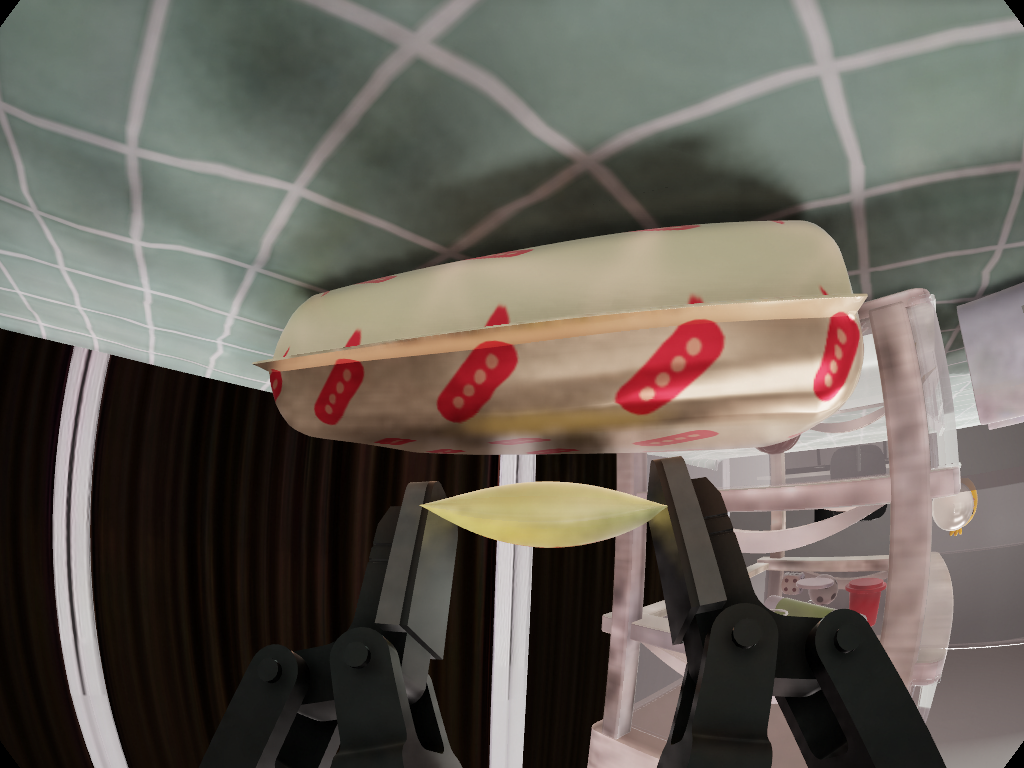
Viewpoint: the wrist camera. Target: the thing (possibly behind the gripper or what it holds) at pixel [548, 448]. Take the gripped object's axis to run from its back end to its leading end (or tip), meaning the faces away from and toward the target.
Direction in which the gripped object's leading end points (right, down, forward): [0.04, -0.93, 0.37]
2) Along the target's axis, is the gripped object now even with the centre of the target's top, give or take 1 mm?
No
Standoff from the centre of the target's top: 10.0 mm
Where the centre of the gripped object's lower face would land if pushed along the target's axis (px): x=549, y=440
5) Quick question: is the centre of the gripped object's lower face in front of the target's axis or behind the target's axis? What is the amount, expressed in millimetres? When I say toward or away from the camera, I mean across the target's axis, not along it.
Hard to tell from this view: probably between 22.0 mm in front and 10.0 mm in front. A closer look or another angle would help.
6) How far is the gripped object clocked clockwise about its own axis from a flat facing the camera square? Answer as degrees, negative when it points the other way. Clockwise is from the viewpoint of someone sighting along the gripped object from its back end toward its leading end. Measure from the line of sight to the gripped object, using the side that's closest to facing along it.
-6
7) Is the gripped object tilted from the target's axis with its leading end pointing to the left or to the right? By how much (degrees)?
0 degrees
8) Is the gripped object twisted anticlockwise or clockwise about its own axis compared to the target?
Clockwise
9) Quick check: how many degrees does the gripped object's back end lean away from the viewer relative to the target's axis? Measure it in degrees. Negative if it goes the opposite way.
-8
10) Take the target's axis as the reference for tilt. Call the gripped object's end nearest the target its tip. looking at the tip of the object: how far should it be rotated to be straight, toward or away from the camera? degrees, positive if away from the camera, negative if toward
-8°
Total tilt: 8 degrees
